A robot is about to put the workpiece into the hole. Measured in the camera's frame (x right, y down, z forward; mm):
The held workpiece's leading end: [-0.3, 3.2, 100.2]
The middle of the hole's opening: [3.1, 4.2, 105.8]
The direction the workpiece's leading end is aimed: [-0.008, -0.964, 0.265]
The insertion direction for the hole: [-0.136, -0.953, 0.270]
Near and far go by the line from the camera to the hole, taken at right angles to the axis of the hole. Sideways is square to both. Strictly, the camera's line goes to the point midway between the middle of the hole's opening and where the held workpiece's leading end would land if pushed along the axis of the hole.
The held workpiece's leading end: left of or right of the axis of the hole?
Left
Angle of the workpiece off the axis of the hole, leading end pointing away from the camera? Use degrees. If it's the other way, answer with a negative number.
0
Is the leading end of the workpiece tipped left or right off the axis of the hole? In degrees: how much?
Right, 7°
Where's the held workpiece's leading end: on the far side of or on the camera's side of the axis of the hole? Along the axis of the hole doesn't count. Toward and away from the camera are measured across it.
Camera's side
